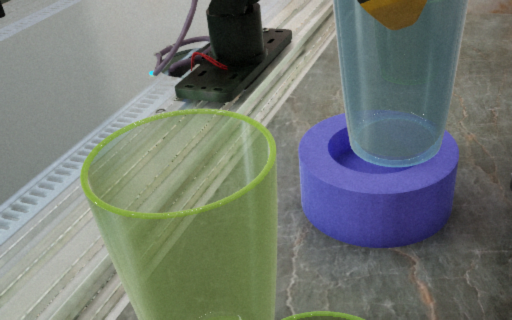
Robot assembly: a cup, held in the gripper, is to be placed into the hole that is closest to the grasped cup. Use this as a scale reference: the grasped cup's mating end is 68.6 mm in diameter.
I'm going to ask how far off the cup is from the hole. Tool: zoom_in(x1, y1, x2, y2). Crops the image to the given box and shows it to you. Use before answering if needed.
zoom_in(220, 0, 470, 250)
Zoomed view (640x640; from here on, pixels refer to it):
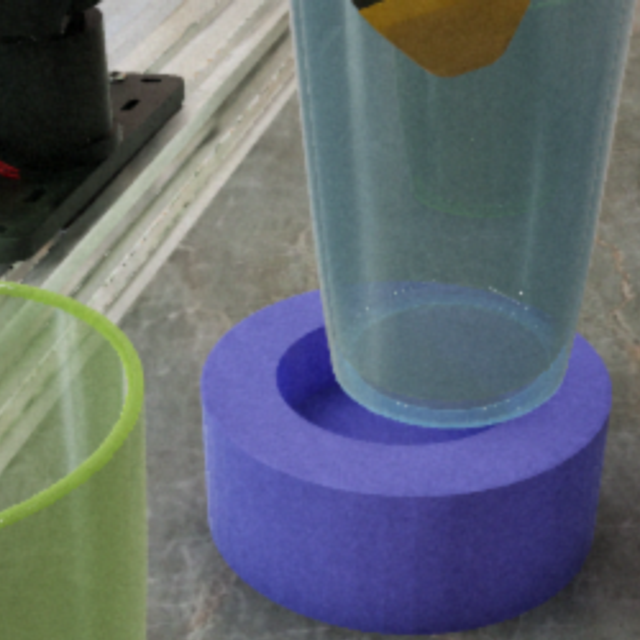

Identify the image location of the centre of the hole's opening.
(400, 374)

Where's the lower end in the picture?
(447, 362)

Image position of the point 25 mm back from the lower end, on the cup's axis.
(449, 286)

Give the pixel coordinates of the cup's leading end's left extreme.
(332, 359)

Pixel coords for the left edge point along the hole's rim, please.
(276, 369)

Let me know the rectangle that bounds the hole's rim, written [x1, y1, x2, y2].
[276, 313, 529, 445]

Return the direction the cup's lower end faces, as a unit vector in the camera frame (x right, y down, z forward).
[0.12, 0.80, 0.58]

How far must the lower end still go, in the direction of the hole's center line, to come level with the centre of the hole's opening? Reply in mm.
4 mm

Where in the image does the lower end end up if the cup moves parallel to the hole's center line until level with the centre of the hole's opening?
(446, 373)

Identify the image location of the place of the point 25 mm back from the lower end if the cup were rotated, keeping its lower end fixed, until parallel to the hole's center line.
(451, 283)

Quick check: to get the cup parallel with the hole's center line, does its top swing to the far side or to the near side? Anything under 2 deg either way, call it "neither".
far side

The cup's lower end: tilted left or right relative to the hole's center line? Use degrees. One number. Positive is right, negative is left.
1

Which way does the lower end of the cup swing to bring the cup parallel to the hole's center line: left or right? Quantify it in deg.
left, 1 deg
